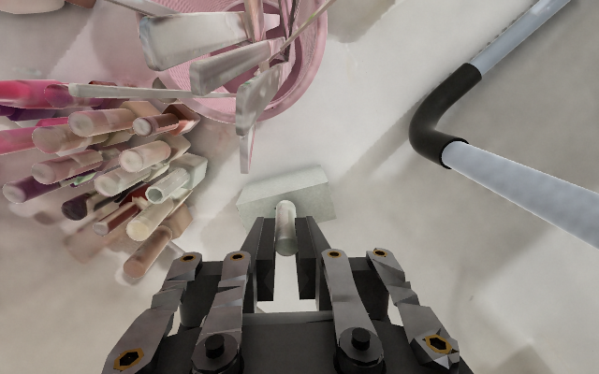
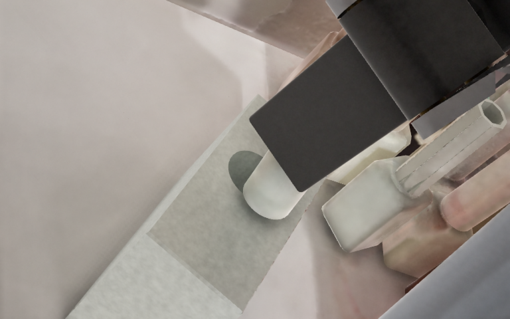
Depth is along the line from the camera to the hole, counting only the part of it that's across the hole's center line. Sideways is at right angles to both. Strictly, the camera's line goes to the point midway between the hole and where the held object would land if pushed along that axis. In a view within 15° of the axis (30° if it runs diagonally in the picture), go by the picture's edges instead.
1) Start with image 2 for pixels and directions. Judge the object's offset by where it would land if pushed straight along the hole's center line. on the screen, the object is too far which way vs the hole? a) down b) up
a
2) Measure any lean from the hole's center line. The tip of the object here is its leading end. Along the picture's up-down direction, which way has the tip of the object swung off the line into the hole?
Downward
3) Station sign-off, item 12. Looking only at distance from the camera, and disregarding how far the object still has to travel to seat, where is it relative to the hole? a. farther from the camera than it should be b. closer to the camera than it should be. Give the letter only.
b
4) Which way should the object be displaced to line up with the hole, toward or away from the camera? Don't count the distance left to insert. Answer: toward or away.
away
